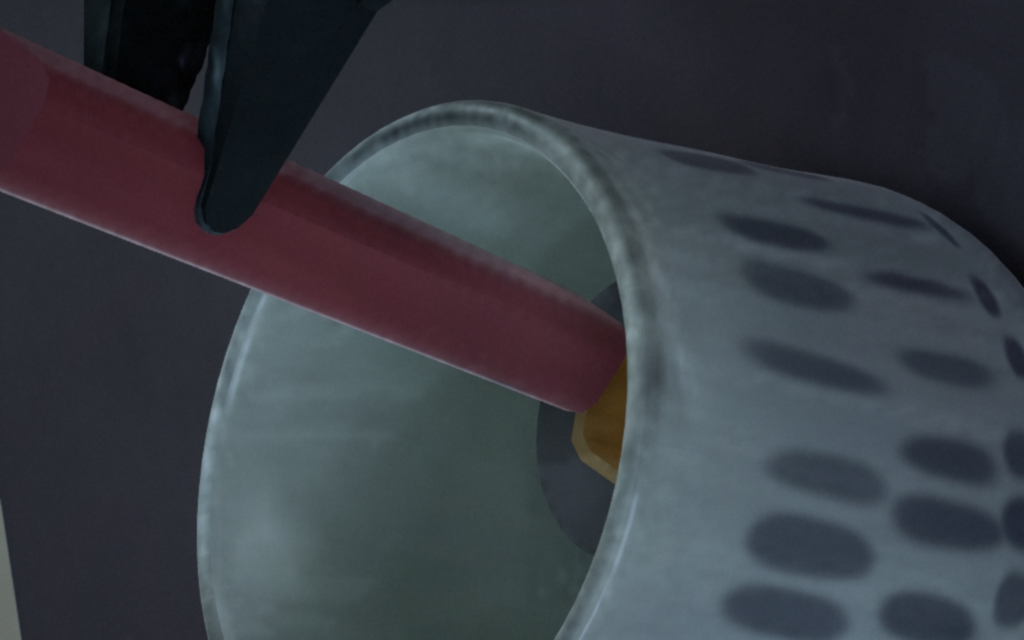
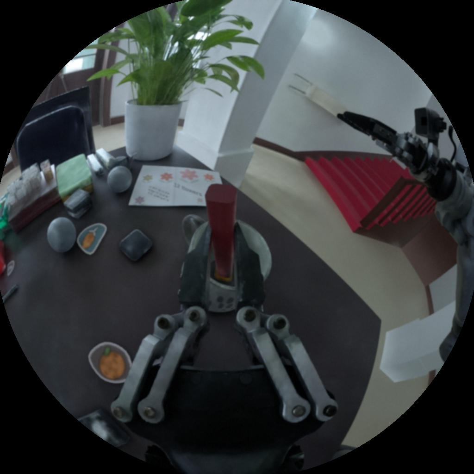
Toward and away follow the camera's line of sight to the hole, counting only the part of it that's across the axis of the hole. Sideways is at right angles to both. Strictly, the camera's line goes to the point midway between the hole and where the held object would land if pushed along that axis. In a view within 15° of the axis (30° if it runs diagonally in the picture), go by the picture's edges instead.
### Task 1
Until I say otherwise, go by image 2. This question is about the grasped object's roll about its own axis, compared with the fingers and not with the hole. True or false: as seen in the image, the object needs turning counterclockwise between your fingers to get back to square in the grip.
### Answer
True

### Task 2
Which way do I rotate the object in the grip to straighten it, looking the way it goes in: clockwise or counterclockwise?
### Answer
counterclockwise

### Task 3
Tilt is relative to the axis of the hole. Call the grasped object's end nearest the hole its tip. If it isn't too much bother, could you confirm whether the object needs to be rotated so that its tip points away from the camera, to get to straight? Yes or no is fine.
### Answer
No

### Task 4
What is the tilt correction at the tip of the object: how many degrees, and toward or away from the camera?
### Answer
12.9° toward the camera

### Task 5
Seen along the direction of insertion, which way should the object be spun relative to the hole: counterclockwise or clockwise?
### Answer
It should be spun counterclockwise.

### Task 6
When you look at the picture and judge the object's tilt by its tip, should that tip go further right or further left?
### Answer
The tip should go further left.

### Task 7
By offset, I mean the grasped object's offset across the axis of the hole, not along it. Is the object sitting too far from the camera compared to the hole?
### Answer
No

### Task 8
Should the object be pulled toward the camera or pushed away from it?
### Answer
pushed
